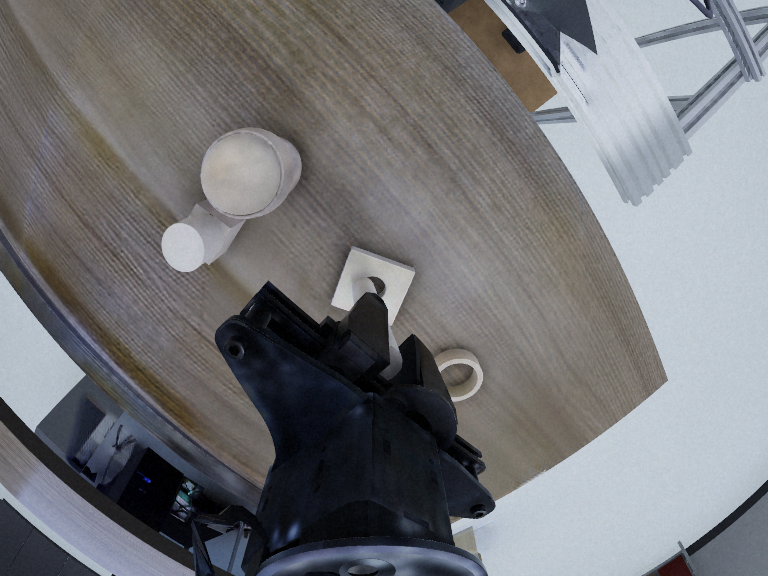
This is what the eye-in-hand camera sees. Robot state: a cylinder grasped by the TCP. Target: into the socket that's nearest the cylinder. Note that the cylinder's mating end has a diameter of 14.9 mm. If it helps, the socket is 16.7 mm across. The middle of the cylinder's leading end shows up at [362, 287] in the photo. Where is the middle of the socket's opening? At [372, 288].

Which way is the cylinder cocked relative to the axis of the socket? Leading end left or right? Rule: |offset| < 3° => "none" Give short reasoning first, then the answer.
Leading end at [362, 287]
10 mm back along its center line: [364, 291]
If it were straight, that would be at [362, 293]
The difference has a component of 1.7 px right
At about 1.57 px/mm, that's 1.7 / 1.57 = 1.1 mm
Its back end leans asin(1.1 / 10) = 6° that way, so its leading end points left
Final answer: Left

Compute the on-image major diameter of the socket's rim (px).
26

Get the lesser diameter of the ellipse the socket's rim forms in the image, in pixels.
24

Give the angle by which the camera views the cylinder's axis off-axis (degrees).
14

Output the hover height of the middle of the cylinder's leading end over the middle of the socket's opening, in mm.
3.5

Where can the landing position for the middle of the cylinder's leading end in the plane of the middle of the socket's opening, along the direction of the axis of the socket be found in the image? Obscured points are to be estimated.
[363, 286]
